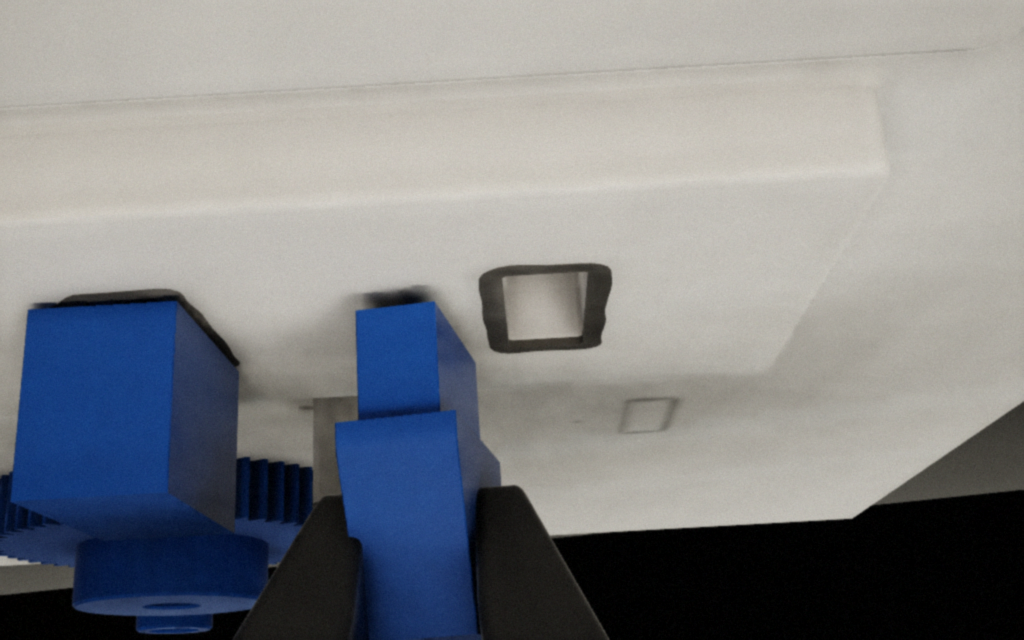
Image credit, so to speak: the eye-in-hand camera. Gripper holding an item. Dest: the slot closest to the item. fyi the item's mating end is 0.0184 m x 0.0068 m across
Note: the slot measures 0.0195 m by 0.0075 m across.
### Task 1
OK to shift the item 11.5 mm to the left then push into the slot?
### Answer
Not yet. That move goes the wrong way. Twist the item 7° clockwise, as seen from its rear end. Move the item 11.5 mm to the right. Then push it straight in.
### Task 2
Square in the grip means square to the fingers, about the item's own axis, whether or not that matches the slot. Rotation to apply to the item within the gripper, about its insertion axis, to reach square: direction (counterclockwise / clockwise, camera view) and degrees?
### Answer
clockwise, 9°
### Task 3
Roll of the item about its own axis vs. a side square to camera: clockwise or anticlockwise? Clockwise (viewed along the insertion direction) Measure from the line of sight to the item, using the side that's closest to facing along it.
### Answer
Anticlockwise
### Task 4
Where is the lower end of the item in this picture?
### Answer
(420, 338)
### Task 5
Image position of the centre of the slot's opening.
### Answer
(545, 312)
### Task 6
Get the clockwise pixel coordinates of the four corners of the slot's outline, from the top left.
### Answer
(501, 276), (590, 270), (583, 343), (508, 347)
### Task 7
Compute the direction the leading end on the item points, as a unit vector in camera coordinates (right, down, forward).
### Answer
[-0.07, -0.94, 0.32]
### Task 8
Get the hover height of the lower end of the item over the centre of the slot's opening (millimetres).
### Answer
2.1
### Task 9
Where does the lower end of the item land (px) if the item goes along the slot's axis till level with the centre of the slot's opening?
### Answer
(419, 317)
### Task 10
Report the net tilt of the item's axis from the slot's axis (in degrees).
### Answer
1
